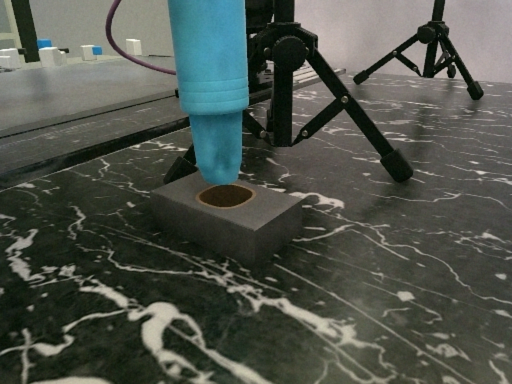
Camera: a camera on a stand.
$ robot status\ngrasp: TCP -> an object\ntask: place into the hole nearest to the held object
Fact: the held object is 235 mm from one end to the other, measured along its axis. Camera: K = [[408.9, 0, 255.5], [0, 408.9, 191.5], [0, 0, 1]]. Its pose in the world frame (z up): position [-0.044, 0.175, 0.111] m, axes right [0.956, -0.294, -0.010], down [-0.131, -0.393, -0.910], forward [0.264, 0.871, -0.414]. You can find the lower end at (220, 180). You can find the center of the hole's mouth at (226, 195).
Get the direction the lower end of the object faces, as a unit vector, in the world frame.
[0.02, -0.06, -1.00]
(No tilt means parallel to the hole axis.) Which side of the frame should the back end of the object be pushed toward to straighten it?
Right
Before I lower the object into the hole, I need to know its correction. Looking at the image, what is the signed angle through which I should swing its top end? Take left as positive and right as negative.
-2°
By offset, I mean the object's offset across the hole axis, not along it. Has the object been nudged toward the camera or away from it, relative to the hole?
Toward it
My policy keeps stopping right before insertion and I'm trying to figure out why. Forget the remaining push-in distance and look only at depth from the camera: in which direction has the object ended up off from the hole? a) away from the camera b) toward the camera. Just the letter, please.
b
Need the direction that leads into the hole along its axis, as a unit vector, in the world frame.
[0.00, 0.00, -1.00]
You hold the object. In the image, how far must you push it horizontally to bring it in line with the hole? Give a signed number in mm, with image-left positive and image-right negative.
-2 mm
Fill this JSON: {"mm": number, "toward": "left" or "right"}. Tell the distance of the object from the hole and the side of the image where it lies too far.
{"mm": 2, "toward": "left"}
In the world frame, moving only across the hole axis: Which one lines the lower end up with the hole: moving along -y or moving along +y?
+y
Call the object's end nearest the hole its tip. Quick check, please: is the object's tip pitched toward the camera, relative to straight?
Yes
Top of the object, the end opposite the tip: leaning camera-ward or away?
Away
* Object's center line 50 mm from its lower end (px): (212, 76)
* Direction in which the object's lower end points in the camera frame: [0.04, 0.93, 0.37]
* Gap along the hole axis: 12 mm
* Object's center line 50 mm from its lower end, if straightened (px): (215, 77)
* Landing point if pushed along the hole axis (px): (221, 201)
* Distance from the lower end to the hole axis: 7 mm
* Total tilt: 3°
